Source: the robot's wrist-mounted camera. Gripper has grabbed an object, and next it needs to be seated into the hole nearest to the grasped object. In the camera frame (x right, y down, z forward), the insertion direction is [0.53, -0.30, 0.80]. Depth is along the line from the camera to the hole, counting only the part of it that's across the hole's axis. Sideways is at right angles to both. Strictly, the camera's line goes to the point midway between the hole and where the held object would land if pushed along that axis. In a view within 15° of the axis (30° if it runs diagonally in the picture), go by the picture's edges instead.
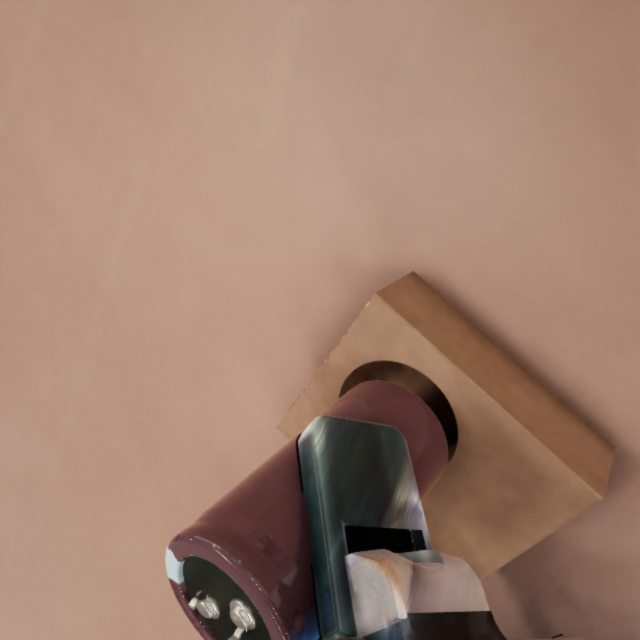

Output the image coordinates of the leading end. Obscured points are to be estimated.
(393, 432)

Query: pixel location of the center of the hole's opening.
(394, 421)

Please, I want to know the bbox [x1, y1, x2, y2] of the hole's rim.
[338, 360, 457, 479]

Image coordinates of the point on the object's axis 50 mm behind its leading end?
(261, 571)

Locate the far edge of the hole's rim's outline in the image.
(361, 456)

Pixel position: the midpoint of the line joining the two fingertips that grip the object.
(319, 467)

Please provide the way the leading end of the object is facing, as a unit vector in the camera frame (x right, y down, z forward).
[0.58, -0.37, 0.72]

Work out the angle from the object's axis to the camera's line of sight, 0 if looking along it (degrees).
45.0°

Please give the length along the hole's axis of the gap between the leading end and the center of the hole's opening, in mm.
4 mm

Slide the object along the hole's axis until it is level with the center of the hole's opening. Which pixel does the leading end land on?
(399, 426)

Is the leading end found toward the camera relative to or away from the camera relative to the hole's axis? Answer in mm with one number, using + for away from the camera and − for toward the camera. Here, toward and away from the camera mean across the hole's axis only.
0

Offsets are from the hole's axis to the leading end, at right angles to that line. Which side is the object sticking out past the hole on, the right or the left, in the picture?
right

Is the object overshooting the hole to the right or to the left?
right

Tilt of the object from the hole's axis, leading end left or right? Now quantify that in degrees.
right, 0.6°

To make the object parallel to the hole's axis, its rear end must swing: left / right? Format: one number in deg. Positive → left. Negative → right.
-0.6

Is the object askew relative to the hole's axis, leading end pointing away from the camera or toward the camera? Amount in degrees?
toward, 6.5°

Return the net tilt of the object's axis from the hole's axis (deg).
6.5°
